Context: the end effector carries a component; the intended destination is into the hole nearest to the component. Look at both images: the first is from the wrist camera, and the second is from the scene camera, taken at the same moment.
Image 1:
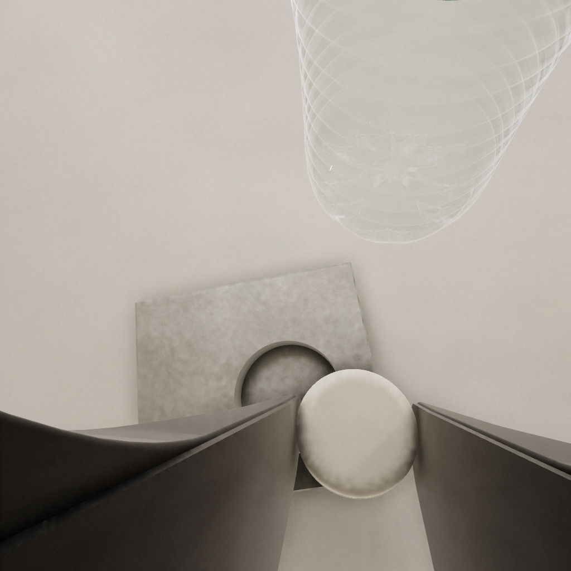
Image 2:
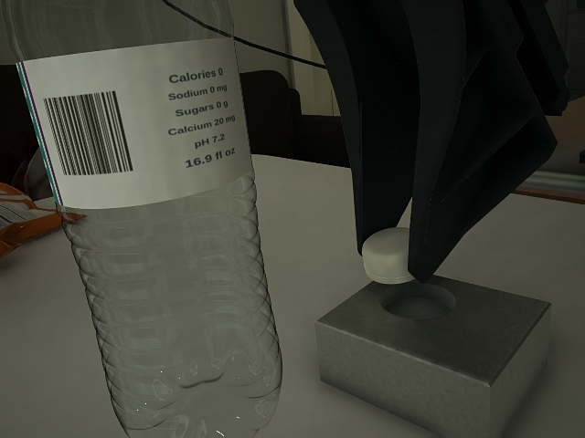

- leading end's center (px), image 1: (354, 434)
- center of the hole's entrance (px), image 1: (287, 395)
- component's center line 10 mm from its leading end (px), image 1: (355, 428)
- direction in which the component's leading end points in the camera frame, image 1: [0.13, 0.47, 0.87]
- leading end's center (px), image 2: (396, 265)
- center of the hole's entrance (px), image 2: (416, 299)
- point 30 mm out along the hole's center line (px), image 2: (414, 232)
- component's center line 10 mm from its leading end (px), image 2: (393, 246)
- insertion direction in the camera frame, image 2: [0.10, 0.94, 0.33]
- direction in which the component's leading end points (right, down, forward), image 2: [0.25, 0.87, 0.43]
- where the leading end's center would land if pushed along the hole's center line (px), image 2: (397, 279)
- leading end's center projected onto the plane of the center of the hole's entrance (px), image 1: (353, 432)
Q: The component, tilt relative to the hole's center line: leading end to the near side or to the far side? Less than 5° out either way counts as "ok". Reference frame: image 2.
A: far side
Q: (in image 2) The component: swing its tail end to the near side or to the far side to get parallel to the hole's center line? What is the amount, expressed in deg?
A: far side, 8.5°
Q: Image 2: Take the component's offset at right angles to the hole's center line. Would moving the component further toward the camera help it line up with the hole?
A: Yes
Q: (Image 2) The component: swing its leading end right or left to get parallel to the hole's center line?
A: left
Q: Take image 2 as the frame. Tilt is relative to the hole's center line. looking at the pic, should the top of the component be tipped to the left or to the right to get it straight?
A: right
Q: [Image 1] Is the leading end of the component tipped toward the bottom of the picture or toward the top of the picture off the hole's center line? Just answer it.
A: down
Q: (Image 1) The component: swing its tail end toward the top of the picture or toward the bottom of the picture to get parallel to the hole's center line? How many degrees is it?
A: down, 11.2°
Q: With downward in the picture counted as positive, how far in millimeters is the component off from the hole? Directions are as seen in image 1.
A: +9.7 mm
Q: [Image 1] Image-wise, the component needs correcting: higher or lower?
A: Higher
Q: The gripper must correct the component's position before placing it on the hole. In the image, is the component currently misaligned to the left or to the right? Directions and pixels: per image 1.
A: To the right
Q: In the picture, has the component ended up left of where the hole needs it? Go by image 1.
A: No
